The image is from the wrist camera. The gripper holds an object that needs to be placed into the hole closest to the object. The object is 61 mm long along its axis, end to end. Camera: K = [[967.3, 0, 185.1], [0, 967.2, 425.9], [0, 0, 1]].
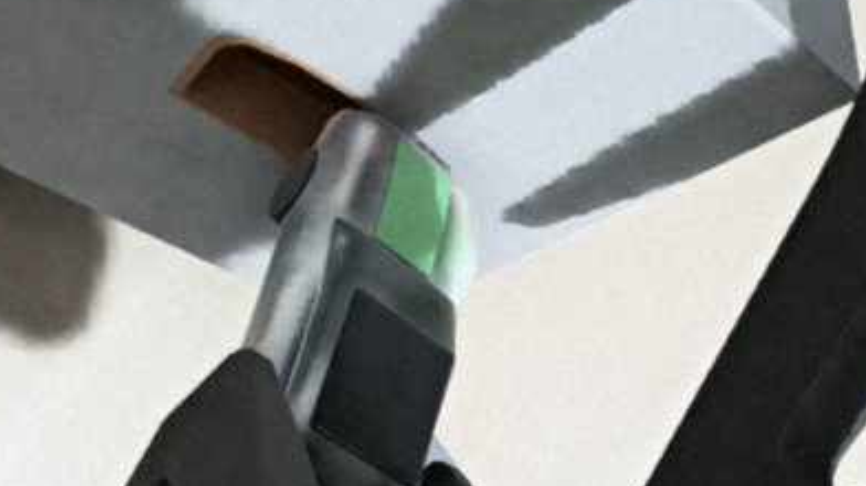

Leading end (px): (408, 152)
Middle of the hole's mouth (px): (297, 115)
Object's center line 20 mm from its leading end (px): (361, 293)
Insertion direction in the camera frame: [0.14, -0.92, 0.37]
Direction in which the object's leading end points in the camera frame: [0.34, -0.87, 0.35]
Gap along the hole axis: 1 mm
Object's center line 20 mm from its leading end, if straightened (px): (399, 301)
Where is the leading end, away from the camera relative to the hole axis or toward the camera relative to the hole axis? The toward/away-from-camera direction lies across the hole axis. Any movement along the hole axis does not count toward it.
Away
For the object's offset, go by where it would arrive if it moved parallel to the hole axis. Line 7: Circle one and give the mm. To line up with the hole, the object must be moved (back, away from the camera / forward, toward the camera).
Forward, toward the camera, 4 mm
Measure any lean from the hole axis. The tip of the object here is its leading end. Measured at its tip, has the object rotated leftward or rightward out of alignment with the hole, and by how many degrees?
Rightward, 12°
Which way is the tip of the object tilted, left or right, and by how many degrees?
Right, 12 degrees
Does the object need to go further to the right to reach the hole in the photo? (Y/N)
N
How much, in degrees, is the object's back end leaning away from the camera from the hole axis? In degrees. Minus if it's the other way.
-2
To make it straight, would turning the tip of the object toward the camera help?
Yes
